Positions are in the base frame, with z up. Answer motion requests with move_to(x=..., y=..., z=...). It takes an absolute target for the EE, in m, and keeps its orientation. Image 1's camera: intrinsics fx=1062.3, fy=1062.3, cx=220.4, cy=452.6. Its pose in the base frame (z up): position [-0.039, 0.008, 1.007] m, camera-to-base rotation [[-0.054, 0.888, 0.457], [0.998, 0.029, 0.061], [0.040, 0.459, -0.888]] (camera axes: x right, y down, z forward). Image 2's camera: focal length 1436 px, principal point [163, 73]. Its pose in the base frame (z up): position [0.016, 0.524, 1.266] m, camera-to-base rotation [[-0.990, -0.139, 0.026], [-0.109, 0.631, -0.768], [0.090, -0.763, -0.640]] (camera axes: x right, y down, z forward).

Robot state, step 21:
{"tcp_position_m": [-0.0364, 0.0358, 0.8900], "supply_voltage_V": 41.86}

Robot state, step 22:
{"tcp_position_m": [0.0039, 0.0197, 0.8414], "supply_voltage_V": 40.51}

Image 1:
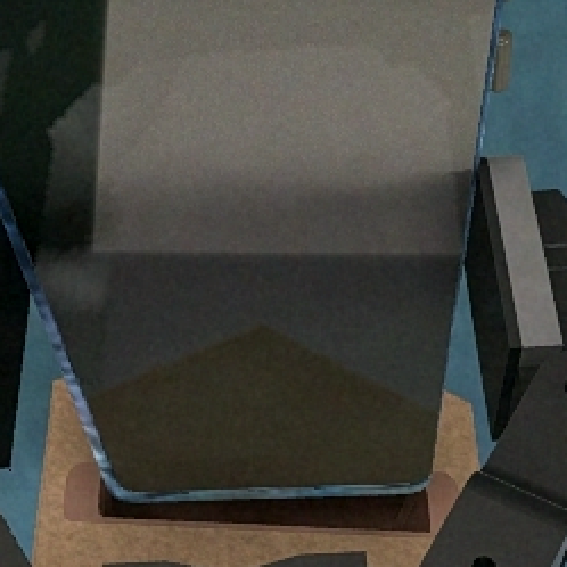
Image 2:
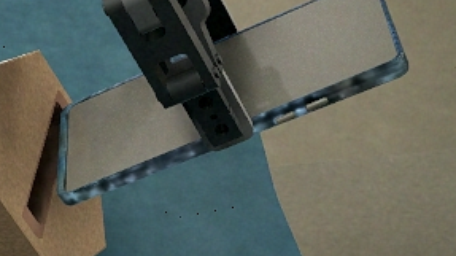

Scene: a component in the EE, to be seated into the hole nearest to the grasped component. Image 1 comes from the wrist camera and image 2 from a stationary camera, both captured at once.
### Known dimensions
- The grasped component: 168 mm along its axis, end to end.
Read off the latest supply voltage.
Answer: 40.51 V
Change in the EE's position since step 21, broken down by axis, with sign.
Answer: [0.0403, -0.0161, -0.0486]
